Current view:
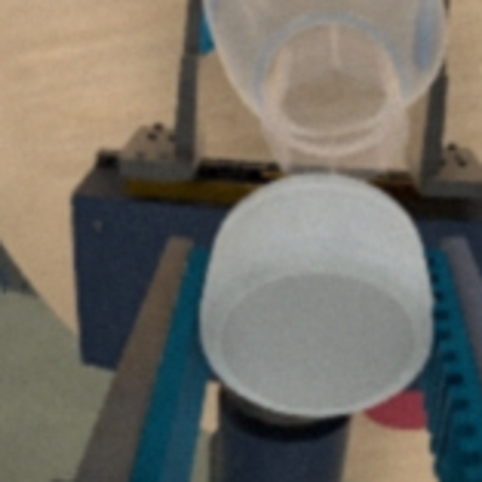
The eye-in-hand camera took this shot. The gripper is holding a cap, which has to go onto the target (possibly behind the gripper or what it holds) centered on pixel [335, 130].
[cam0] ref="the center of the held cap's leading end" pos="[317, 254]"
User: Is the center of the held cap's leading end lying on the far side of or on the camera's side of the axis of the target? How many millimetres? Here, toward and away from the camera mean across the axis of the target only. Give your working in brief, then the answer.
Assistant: Leading end at [317, 254], target at [335, 130]
Gap along the axis ≈ 25.9 mm
Pushed straight on, it lands at [316, 165]
Its miss has a component of 33.8 px away from the camera
Scale that way ≈ 4.47 px/mm
Offset = 33.8 / 4.47 = 7.6 mm
Answer: Far side, 7.6 mm

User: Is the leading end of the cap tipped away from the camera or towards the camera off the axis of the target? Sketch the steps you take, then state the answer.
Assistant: Leading end at [317, 254]
20 mm back along its center line: [317, 339]
If it were straight, that would be at [318, 348]
The difference has a component of 8.7 px towards the camera
At about 4.69 px/mm, that's 8.7 / 4.69 = 1.9 mm
Its tail end leans asin(1.9 / 20) = 5° that way, so its leading end points away from the camera
Answer: Away

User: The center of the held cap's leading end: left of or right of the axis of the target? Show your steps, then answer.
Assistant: Leading end at [317, 254], target at [335, 130]
Gap along the axis ≈ 25.9 mm
Pushed straight on, it lands at [316, 165]
Its miss has a component of 19.3 px left
Scale that way ≈ 5.31 px/mm
Offset = 19.3 / 5.31 = 3.6 mm
Answer: Left

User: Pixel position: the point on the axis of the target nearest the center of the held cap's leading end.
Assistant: [339, 217]
